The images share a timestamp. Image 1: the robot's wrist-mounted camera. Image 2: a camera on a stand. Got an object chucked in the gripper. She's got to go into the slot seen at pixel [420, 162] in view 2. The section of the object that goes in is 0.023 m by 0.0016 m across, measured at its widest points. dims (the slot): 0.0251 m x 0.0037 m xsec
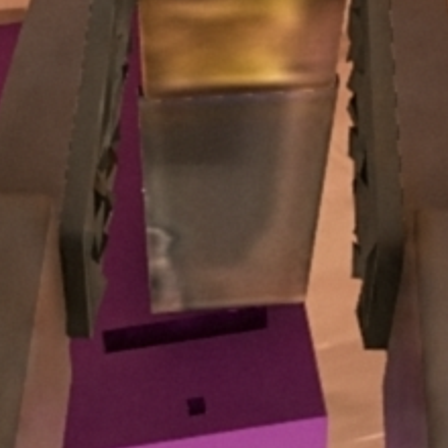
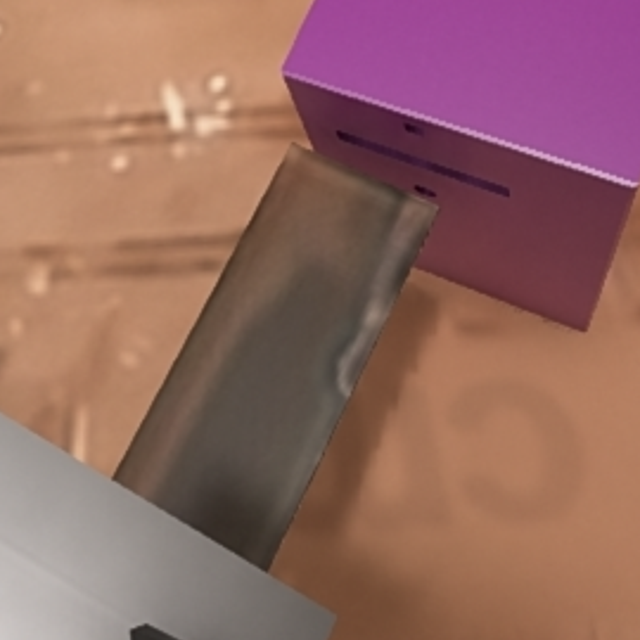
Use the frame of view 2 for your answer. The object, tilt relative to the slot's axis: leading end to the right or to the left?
Right
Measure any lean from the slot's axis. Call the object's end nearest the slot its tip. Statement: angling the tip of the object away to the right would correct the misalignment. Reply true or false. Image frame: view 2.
false
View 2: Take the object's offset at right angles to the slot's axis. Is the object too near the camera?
No
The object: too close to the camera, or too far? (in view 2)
Too far
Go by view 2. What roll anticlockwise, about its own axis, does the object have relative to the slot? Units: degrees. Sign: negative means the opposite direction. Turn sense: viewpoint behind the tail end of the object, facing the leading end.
-3.6
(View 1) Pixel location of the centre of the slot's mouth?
[185, 329]
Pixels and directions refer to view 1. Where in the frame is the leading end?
[228, 302]
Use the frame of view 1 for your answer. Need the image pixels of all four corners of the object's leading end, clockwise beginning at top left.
[152, 303], [303, 292], [304, 302], [153, 313]
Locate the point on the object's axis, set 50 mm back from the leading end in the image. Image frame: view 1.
[236, 138]
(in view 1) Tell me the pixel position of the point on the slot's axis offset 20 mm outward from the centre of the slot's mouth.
[176, 272]
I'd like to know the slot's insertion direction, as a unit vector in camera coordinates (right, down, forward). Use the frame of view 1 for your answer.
[0.06, 0.60, 0.80]
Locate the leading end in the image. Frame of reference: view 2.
[364, 174]
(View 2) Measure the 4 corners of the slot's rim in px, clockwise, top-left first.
[335, 129], [509, 188], [509, 197], [338, 139]
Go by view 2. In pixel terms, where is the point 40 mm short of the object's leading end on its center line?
[232, 435]
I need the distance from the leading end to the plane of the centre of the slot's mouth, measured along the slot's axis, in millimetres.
3.9 mm
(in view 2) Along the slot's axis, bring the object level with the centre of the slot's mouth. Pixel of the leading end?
[374, 150]
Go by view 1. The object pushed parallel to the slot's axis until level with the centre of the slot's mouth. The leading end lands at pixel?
[229, 313]
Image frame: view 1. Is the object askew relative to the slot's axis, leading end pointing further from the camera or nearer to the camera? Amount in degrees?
Further, 1.4°
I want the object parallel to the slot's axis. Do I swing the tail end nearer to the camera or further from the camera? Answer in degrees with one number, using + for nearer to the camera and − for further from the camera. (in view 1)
-1.4
